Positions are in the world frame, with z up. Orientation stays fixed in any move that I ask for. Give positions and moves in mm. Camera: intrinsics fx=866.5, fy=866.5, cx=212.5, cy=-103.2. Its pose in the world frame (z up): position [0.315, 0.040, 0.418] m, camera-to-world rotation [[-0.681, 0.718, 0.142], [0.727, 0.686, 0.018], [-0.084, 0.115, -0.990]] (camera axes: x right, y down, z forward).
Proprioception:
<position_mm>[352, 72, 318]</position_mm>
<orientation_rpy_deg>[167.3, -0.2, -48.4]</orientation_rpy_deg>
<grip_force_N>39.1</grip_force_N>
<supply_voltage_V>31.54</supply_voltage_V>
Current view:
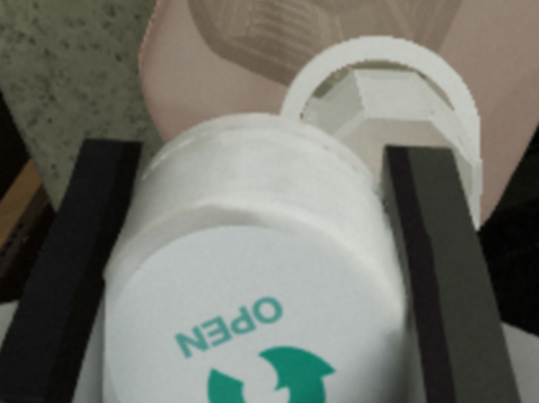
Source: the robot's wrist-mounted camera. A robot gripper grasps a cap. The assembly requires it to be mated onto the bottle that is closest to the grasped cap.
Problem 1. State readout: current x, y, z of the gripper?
[352, 72, 318]
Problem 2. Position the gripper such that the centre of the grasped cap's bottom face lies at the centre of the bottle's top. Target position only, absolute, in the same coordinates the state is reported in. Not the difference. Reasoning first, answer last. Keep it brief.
Now at [352, 72, 318]
Move by [-10, 16, -22]
x: 352 - 10 = 342
y: 72 + 16 = 88
z: 318 - 22 = 296
So: [342, 88, 296]
